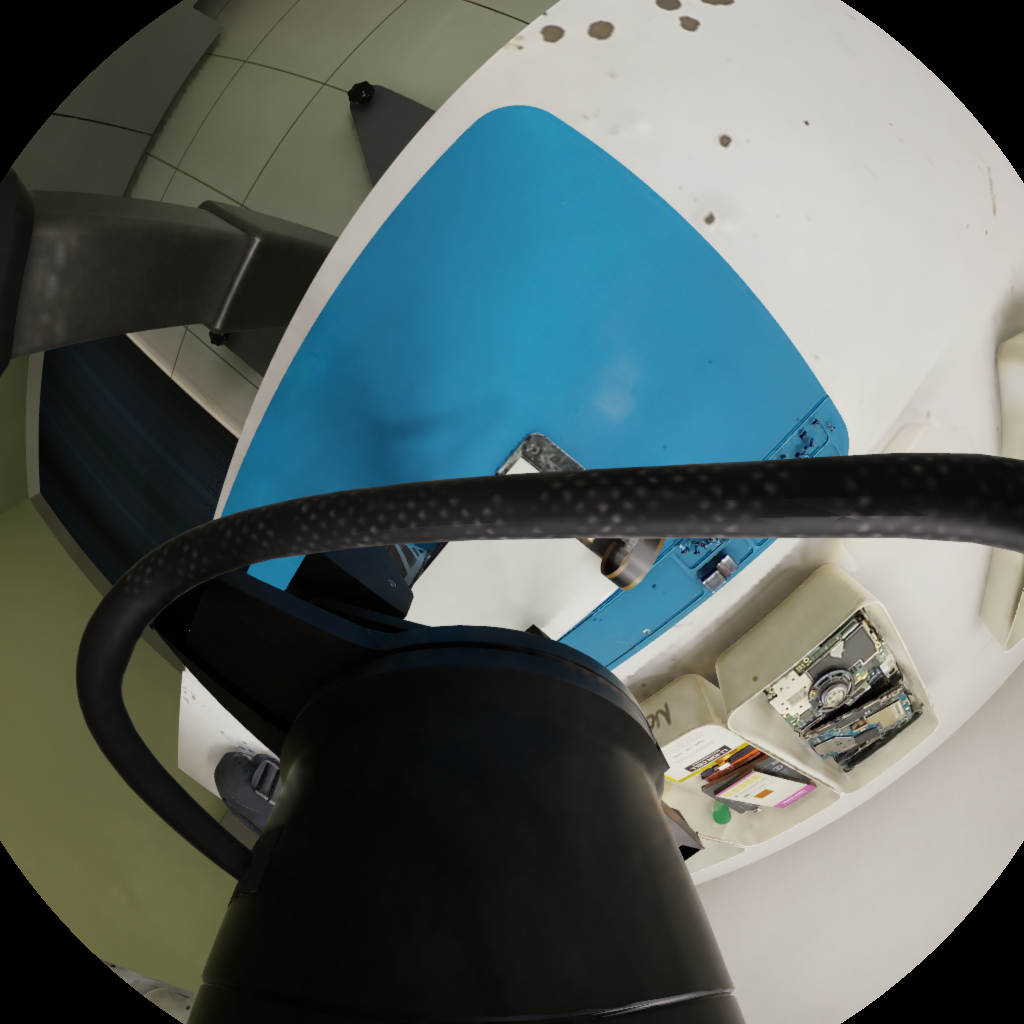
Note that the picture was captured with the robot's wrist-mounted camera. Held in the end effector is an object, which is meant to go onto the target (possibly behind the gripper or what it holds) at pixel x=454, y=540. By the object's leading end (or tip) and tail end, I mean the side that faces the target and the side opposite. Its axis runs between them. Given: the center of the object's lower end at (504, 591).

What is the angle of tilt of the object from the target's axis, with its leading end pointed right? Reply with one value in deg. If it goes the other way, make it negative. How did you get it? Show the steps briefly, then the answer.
Leading end at (504, 591)
10 mm back along its center line: (501, 605)
If it were straight, that would be at (501, 605)
The difference has a component of 0.2 px right
At about 2.41 px/mm, that's 0.2 / 2.41 = 0.1 mm
Its tail end leans asin(0.1 / 10) = 1° that way, so its leading end points left
Answer: -1
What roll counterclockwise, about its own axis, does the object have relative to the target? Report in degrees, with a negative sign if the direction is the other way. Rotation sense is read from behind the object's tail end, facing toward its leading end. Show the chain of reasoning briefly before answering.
Across its leading end, its midline runs from (437, 544) to (565, 633)
Matched to the target, that would run from (439, 541) to (562, 635)
So it's rolled about 3° counterclockwise
Answer: 3
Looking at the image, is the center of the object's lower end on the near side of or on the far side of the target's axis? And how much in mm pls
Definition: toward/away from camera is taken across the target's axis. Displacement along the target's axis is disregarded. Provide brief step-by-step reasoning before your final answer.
Leading end at (504, 591), target at (454, 540)
Gap along the axis ≈ 1.0 mm
Pushed straight on, it lands at (504, 590)
Its miss has a component of 31.9 px to the far side
Scale that way ≈ 1.96 px/mm
Offset = 31.9 / 1.96 = 16.3 mm
Answer: 16.3 mm to the far side
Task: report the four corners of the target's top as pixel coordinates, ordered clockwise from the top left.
(509, 87), (863, 452), (444, 768), (196, 589)
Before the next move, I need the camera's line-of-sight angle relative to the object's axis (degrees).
36
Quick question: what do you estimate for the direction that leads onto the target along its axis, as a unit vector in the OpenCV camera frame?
[0.11, -0.41, 0.91]
